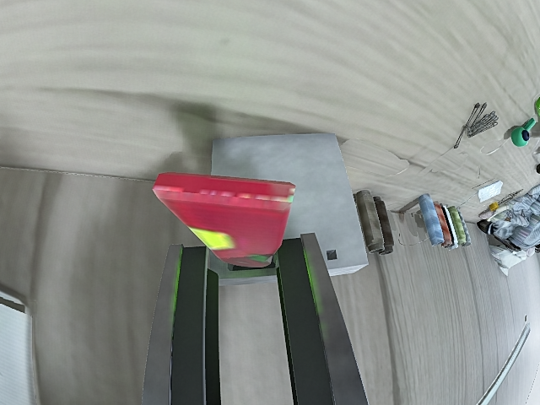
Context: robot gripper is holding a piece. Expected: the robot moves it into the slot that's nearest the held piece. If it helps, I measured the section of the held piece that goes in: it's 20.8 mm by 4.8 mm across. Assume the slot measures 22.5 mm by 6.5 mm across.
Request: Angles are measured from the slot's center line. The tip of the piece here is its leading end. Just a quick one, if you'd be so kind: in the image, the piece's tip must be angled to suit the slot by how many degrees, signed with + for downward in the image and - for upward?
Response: +3°
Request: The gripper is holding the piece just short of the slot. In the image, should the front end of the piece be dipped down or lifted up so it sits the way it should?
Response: down
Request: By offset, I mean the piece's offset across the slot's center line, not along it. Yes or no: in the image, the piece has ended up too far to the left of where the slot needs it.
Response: Yes
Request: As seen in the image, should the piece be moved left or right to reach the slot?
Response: Right
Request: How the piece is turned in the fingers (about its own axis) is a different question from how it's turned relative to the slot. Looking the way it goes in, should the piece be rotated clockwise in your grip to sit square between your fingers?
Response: No
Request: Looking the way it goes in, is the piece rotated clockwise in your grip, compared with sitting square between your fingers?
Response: Yes
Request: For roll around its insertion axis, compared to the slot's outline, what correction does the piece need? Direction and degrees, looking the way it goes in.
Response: Counterclockwise 10°
